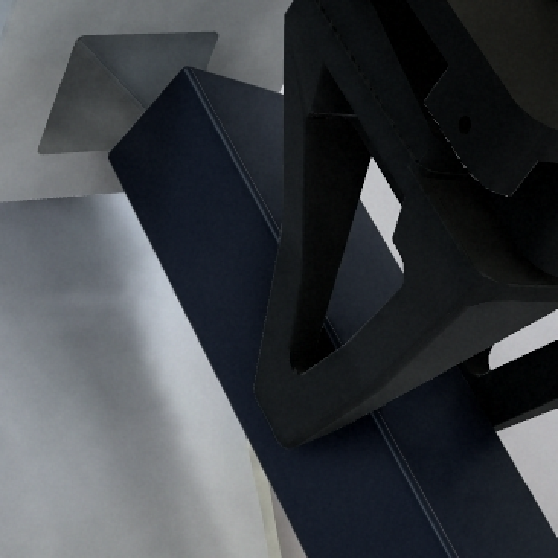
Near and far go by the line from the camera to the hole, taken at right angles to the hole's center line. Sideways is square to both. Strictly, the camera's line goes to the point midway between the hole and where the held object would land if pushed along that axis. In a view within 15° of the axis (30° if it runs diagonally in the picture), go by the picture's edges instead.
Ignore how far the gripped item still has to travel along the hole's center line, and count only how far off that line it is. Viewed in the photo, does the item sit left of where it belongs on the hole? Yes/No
No
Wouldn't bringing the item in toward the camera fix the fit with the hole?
Yes
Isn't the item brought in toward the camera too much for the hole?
No
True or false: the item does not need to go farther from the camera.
True
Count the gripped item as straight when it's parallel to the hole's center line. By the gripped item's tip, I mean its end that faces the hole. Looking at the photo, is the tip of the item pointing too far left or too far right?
It's pointing too far right.
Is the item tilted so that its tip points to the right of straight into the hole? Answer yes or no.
yes
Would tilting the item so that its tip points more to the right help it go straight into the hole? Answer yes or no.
no
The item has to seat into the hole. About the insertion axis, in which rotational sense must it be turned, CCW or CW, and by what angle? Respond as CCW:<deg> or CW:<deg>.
CCW:14
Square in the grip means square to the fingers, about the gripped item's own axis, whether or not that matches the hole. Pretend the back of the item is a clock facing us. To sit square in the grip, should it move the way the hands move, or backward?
It should move backward, 11°.
